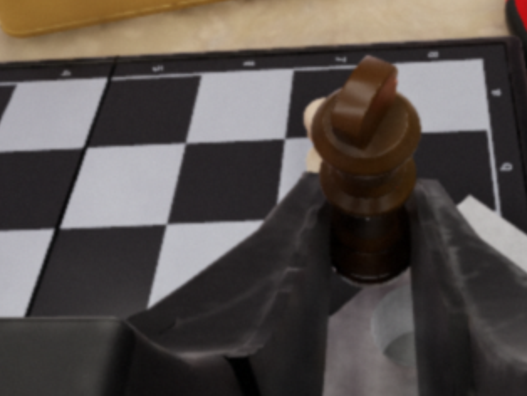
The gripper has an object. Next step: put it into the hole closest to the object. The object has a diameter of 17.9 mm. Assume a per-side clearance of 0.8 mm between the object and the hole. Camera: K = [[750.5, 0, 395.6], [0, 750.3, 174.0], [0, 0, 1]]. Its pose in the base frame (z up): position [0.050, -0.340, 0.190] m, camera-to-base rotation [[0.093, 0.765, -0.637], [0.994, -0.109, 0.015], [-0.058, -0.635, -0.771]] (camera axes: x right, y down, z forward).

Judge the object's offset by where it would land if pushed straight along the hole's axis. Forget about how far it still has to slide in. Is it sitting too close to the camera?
No

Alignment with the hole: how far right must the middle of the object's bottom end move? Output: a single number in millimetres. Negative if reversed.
+8

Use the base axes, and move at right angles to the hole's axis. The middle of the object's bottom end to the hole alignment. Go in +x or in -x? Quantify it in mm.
+x, 9 mm

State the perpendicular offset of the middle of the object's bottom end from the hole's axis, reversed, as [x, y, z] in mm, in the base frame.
[8.6, 7.8, 0.0]

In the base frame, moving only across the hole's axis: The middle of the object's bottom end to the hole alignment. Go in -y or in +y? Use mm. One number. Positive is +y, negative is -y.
+8

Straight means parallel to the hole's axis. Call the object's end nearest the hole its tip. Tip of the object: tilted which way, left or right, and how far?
3° to the left

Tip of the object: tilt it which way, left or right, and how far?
3° to the right

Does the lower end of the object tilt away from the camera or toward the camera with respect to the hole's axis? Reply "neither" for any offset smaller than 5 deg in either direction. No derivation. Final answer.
Away

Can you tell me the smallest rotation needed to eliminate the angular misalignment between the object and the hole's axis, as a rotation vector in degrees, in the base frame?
[3, -9, 0]
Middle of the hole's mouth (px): [416, 323]
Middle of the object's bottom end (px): [371, 250]
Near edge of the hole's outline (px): [422, 366]
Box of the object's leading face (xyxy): [327, 212, 414, 290]
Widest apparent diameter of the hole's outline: 92 px
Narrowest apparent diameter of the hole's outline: 82 px
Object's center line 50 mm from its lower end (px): [364, 104]
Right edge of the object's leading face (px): [413, 246]
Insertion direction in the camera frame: [0.06, 0.63, 0.77]

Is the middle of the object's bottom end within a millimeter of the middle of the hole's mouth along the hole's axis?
No
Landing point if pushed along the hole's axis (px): [377, 293]
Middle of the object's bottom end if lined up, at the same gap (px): [413, 282]
